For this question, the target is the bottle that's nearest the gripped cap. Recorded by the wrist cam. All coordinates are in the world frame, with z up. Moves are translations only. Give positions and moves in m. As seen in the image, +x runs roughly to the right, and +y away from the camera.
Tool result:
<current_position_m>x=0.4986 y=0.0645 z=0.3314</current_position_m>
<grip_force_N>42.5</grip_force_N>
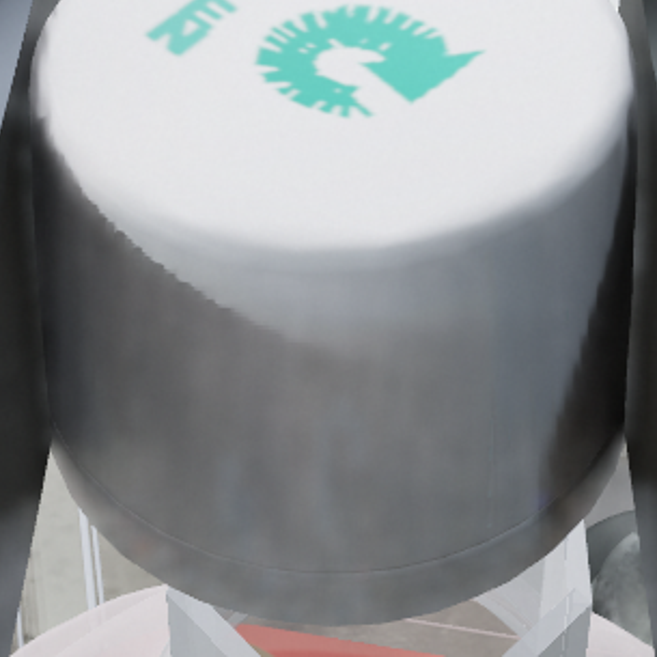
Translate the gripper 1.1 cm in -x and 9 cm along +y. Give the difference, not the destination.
x=-0.0110 y=0.0900 z=0.0000
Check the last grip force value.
42.5 N
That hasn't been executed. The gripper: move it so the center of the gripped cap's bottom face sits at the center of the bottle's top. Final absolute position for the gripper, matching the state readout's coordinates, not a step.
x=0.5011 y=0.0668 z=0.3151
